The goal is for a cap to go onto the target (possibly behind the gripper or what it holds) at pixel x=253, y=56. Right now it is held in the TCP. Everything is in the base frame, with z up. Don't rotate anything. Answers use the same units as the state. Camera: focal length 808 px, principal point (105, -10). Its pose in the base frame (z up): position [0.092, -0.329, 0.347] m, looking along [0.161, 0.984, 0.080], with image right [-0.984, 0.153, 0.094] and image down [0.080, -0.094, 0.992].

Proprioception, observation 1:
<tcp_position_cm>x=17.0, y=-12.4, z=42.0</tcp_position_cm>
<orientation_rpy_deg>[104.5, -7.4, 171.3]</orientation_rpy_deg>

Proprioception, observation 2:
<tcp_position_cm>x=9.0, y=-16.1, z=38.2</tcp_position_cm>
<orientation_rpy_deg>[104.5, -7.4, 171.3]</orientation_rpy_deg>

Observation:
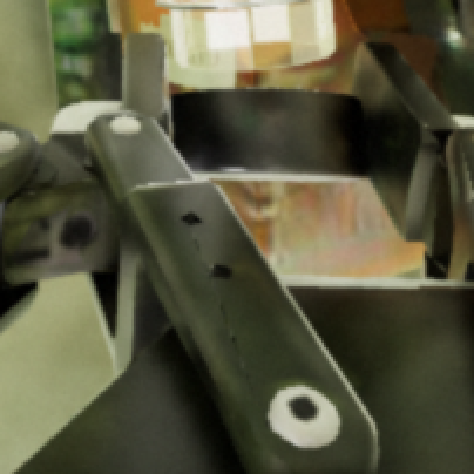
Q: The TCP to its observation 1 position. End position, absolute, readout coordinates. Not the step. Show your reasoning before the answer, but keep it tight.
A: Now at x=9.0, y=-16.1, z=38.2
Move by x=8.0, y=3.7, z=3.8
x: 9.0 + 8.0 = 17.0
y: -16.1 + 3.7 = -12.4
z: 38.2 + 3.8 = 42.0
Answer: x=17.0, y=-12.4, z=42.0
